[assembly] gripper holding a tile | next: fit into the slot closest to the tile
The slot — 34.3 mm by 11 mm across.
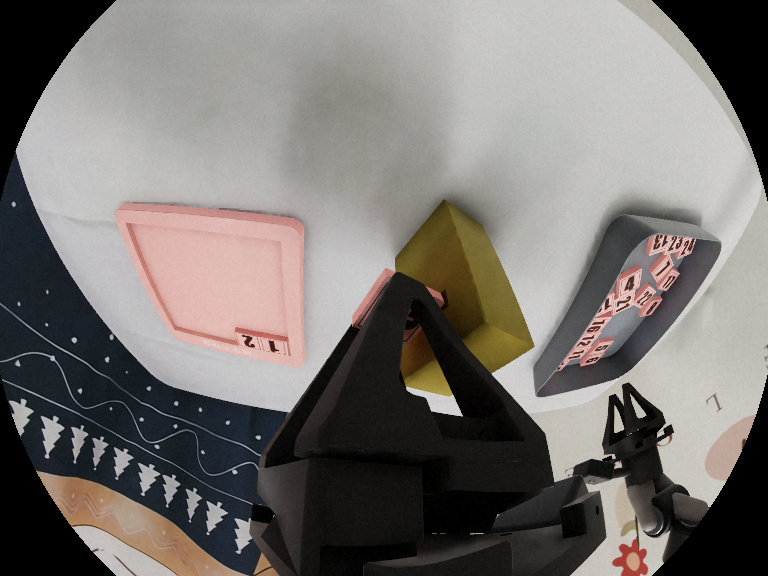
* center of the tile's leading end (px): (423, 320)
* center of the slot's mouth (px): (424, 317)
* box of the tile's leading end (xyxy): [404, 293, 445, 345]
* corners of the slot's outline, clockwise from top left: (403, 326), (445, 288), (448, 306), (404, 343)
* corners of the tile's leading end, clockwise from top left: (441, 293), (445, 302), (407, 345), (404, 335)
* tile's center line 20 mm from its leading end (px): (387, 306)
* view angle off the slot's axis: 58 deg
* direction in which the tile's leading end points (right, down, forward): [0.85, 0.36, 0.38]
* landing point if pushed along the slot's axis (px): (428, 322)
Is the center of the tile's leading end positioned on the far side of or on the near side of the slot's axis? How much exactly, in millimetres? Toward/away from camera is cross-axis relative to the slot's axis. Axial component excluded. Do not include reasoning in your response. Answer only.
near side, 5.8 mm
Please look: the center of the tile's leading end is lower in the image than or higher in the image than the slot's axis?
lower
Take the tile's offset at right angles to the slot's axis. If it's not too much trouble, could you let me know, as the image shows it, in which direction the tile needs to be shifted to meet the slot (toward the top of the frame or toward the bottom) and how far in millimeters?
Toward the top of the frame, 1.5 mm
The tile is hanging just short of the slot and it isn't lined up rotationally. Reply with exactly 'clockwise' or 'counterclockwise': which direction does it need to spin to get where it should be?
clockwise
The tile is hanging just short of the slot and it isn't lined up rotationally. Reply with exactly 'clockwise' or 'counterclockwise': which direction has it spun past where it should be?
counterclockwise
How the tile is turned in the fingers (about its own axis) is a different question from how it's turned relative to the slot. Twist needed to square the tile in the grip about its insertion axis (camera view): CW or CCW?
CW
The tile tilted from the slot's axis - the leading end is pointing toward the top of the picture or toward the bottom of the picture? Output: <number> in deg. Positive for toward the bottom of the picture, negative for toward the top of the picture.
-1
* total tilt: 1 deg
